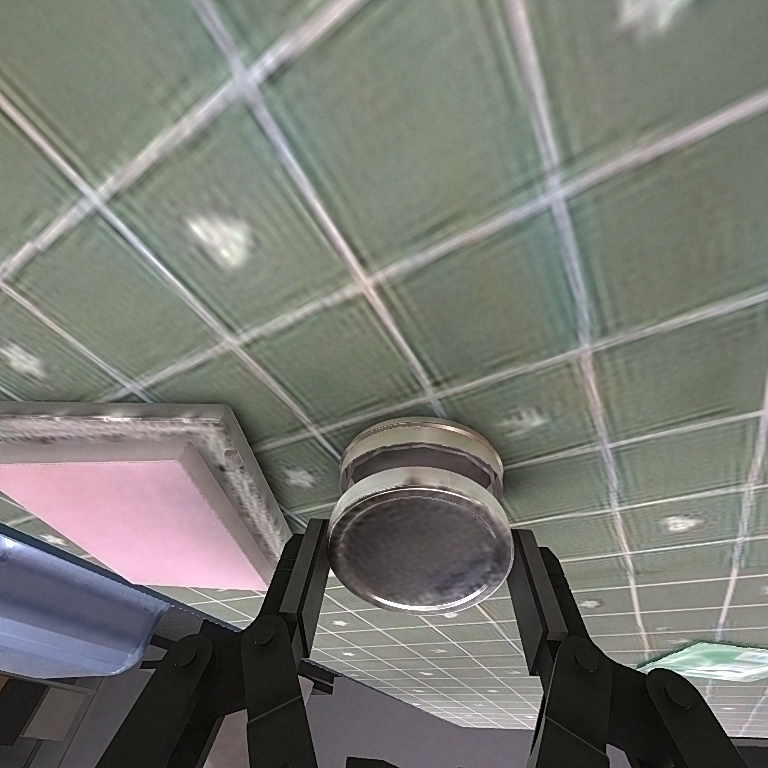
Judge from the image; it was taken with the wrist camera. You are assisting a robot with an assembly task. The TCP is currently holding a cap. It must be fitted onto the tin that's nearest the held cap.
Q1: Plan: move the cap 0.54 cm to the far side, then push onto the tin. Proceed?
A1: No. That move goes the wrong way. Tilt the cap's tail end 16° to the far side, pivoting on its leading end. Shift the cap 0.54 cm to the near side. Then push it straight on.

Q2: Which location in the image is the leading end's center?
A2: (417, 537)

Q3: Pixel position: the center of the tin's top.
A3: (419, 493)

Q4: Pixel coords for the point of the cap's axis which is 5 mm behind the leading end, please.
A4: (417, 548)

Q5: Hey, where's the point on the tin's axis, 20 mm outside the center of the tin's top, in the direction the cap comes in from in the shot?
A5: (419, 543)

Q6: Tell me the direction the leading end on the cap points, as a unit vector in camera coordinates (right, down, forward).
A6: [0.07, -0.44, 0.90]

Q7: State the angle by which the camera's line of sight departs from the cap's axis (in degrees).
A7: 48

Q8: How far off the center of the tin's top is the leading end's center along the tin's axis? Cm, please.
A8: 1.53 cm

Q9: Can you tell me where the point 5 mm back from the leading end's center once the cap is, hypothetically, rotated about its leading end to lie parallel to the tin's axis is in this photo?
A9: (417, 551)

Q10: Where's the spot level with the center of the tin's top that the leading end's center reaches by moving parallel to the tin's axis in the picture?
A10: (418, 500)

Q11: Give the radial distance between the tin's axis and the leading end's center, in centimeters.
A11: 0.54
